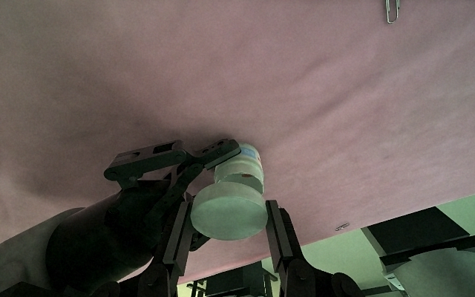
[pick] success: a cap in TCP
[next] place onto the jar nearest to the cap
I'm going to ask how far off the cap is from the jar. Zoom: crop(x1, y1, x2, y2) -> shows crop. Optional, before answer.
crop(180, 120, 310, 250)
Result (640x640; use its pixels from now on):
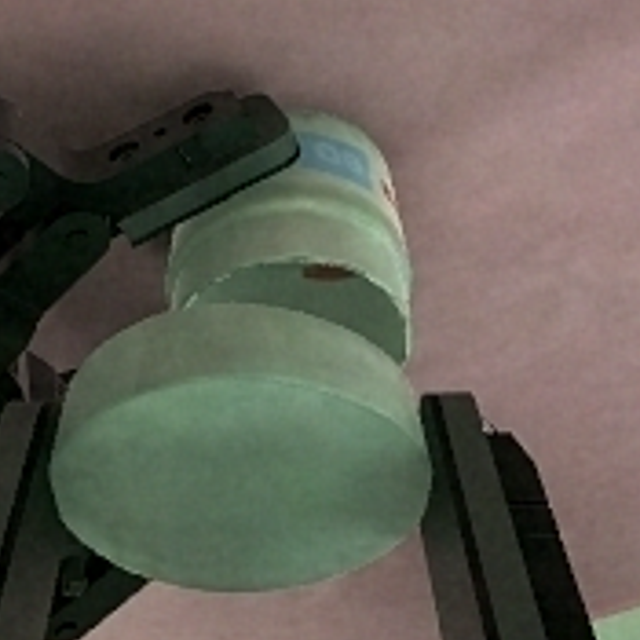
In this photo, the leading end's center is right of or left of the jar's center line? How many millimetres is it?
8 mm left
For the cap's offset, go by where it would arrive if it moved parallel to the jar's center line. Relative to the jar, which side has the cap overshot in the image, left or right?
Left
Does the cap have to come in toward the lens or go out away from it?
out
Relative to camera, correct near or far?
Far
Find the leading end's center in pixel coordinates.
[241, 420]
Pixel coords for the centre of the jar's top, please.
[288, 347]
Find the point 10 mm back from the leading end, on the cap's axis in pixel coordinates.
[240, 479]
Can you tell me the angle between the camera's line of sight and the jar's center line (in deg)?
49
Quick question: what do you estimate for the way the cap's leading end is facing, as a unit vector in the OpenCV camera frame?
[-0.02, -0.56, 0.83]
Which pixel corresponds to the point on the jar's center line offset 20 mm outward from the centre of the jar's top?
[291, 442]
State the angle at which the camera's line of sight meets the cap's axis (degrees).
54
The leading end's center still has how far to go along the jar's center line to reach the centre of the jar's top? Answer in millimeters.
22 mm
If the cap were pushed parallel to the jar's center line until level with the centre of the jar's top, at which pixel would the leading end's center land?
[245, 317]
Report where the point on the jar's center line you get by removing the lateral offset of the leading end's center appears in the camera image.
[291, 450]
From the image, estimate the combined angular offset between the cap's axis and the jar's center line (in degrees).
1
